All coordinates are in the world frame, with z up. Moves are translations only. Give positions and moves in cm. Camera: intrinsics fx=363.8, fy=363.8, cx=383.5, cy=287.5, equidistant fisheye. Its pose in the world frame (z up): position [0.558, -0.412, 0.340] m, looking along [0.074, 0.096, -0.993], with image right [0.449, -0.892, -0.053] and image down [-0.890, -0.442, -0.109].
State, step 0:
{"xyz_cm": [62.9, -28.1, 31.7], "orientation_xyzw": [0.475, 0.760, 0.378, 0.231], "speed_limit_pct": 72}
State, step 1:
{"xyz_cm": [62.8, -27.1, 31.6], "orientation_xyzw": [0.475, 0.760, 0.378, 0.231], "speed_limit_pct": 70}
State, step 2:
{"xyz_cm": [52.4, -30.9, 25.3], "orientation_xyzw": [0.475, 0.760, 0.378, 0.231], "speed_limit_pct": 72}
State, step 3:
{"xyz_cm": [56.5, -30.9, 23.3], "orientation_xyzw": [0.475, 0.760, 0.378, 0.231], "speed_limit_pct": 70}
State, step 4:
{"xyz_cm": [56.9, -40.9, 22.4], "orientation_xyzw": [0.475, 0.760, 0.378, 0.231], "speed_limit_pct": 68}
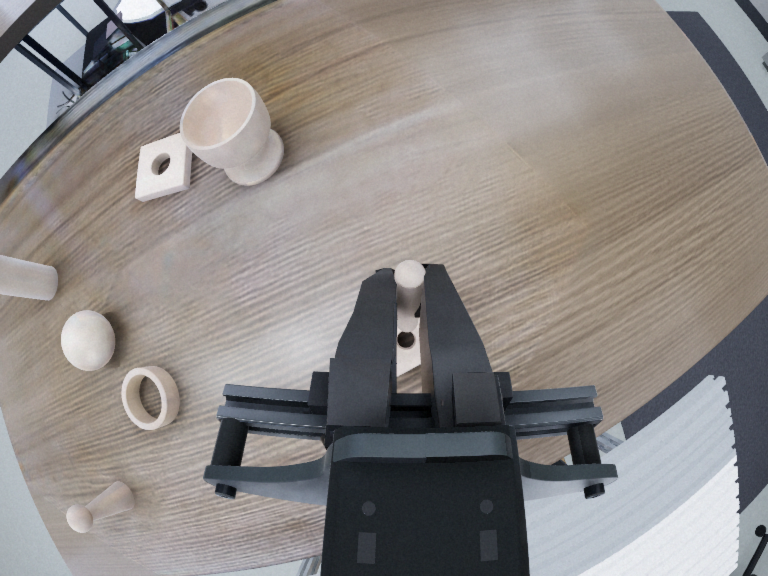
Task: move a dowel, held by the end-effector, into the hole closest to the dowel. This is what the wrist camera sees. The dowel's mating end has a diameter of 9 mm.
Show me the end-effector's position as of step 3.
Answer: [56.5, -30.9, 23.3]

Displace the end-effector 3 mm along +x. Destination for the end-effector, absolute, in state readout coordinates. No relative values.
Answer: [57.2, -40.9, 22.4]
